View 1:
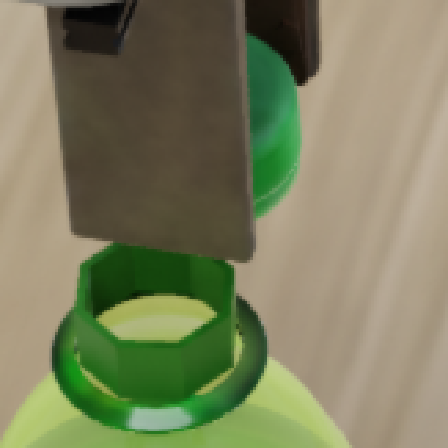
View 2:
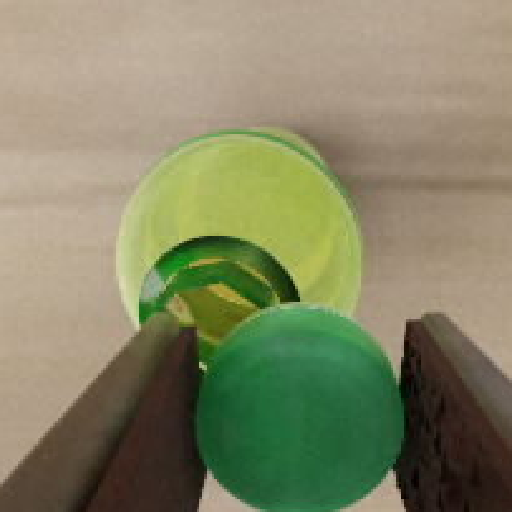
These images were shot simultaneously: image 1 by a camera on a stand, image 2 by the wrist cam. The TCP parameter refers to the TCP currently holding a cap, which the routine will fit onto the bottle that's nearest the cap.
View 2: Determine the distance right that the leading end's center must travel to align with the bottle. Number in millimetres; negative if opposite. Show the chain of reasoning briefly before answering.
Leading end at (299, 391), bottle at (212, 343)
Gap along the axis ≈ 12.1 mm
Pushed straight on, it lands at (299, 363)
Its miss has a component of 88.9 px right
Scale that way ≈ 5.65 px/mm
Offset = 88.9 / 5.65 = 15.7 mm
Answer: -15.7
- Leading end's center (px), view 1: (201, 163)
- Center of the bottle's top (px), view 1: (155, 289)
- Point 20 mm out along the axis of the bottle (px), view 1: (148, 195)
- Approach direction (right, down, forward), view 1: [-0.04, 0.69, 0.72]
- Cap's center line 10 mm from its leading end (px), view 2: (299, 419)
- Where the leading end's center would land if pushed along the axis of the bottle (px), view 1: (205, 219)
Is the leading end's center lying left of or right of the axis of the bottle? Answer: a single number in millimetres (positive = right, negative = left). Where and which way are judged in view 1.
8.1
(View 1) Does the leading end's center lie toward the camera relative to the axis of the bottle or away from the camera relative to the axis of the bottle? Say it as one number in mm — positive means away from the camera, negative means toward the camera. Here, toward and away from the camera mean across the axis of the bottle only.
13.5
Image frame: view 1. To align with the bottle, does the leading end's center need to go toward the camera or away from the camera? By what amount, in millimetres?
13.5 mm toward
